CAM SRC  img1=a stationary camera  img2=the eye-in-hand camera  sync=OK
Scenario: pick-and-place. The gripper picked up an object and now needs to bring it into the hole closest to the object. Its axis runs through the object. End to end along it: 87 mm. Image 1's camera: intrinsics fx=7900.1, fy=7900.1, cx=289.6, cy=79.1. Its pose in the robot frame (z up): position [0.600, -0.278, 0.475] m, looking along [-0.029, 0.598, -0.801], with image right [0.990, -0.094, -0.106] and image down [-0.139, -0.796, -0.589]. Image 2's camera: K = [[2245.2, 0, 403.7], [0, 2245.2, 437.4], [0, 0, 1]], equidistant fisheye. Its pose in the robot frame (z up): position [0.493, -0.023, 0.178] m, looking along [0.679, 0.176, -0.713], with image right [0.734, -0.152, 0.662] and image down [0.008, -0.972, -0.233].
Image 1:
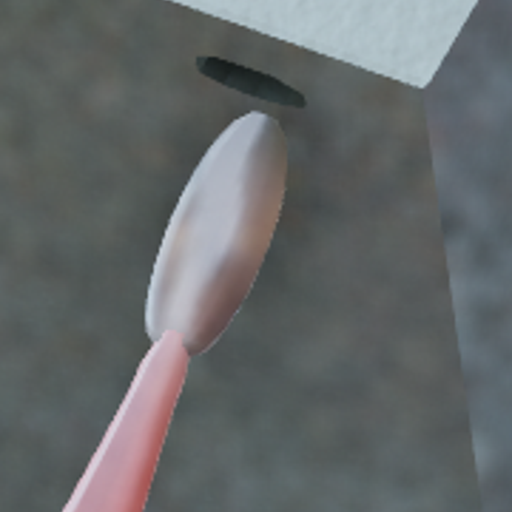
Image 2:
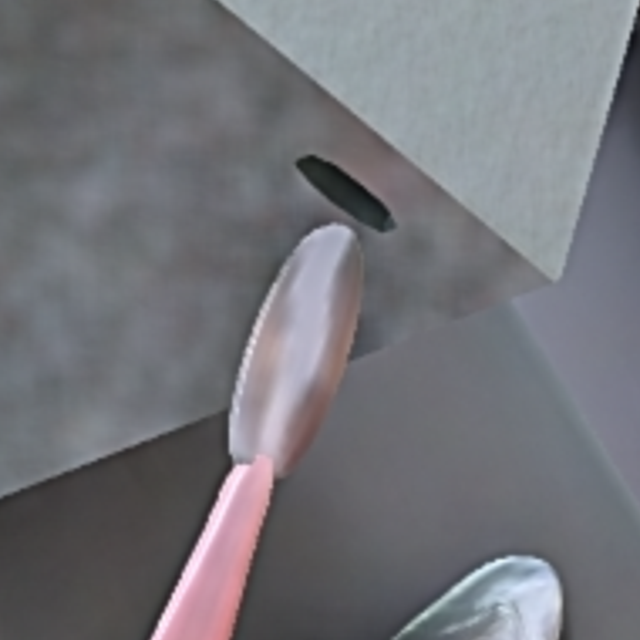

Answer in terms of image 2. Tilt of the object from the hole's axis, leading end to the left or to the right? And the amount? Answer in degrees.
0 degrees
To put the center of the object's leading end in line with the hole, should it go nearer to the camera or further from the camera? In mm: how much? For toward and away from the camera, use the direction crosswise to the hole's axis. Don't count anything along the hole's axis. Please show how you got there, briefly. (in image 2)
Image 2: leading end at (342, 231), hole at (347, 194)
Image 1: leading end at (265, 119), hole at (250, 82)
Let g be the gap along the axis, d the offset away from image 2's camera, and s the offset to the right in image 2
s ≈ 0.5 mm
In image 2 it looks 2.2 mm out along the axis: 0.81 g + 0.59 d = 2.2
In image 1 it looks 2.0 mm across the axis (right is positive): 0.8 d + 0.59 s = 2.0
Solving: g = 1.2 mm, d = 2.1 mm
=> Nearer, 2.1 mm
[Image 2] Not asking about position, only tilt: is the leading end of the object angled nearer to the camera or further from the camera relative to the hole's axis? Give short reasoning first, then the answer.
If it were straight, the object would be seen about 55° from end-on
It's seen about 65° from end-on
Its tail end leans 65 - 55 = 10° further from the camera, so its leading end points nearer to the camera
=> Nearer
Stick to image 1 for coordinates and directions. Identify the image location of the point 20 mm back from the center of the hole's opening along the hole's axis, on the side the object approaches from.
(102, 327)
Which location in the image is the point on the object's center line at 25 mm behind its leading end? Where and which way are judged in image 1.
(122, 471)
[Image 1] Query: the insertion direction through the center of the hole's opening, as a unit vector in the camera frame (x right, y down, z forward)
[0.45, -0.75, 0.49]
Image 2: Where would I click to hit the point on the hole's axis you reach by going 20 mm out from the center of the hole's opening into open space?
(248, 466)
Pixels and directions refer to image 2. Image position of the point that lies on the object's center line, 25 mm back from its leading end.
(205, 605)
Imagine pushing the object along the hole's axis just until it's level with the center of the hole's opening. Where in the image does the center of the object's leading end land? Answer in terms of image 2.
(347, 215)
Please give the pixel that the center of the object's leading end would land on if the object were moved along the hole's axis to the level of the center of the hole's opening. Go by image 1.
(274, 104)
